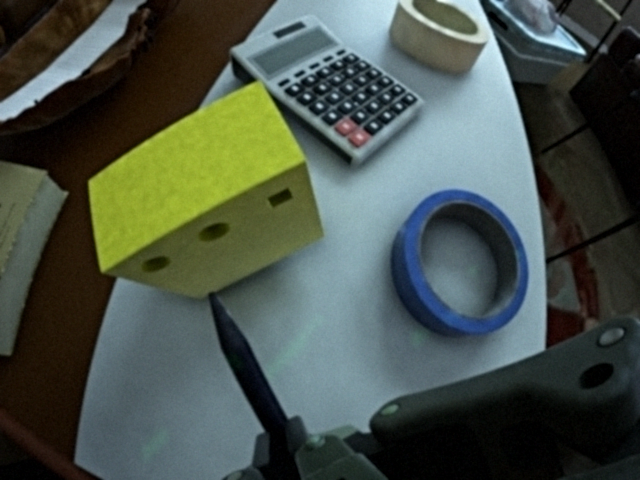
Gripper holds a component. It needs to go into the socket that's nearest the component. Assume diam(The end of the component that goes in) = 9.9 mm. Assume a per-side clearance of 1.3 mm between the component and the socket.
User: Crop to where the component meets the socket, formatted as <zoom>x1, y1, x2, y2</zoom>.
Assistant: <zoom>40, 150, 280, 390</zoom>
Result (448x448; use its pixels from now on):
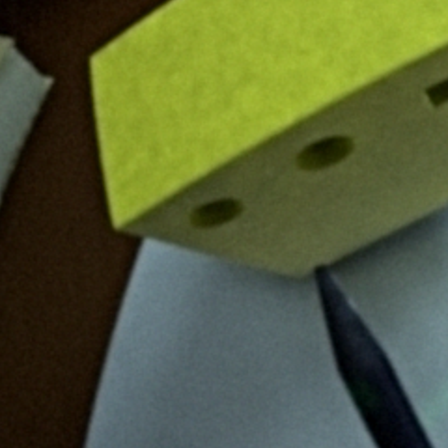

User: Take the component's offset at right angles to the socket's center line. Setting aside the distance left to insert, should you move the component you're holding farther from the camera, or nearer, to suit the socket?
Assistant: Nearer

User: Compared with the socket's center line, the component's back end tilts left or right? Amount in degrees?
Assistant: 1 degree right

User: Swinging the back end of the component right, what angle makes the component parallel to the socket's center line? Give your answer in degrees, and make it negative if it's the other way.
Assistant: -1

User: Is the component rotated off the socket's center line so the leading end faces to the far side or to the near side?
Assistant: near side

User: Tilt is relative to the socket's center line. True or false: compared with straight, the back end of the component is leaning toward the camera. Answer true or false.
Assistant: false

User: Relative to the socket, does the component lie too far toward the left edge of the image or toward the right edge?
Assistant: It lies too far toward the left edge.
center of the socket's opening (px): (325, 153)
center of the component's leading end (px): (318, 265)
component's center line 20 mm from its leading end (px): (363, 366)
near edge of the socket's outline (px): (321, 139)
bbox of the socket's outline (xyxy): [294, 135, 355, 171]
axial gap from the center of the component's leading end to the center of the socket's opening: 19.3 mm
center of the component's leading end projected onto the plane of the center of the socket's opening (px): (285, 174)
